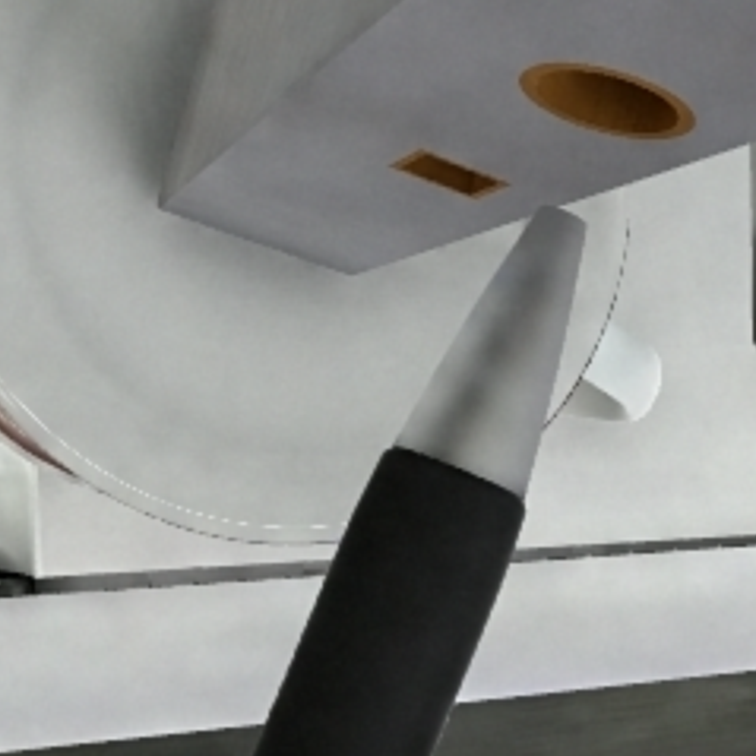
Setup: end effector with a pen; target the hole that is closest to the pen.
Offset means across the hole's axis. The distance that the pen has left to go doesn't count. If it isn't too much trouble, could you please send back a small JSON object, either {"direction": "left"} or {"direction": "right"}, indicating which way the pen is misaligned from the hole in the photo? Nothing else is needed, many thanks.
{"direction": "left"}
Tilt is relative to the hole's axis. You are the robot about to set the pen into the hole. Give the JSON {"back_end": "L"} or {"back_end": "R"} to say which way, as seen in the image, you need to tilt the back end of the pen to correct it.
{"back_end": "R"}
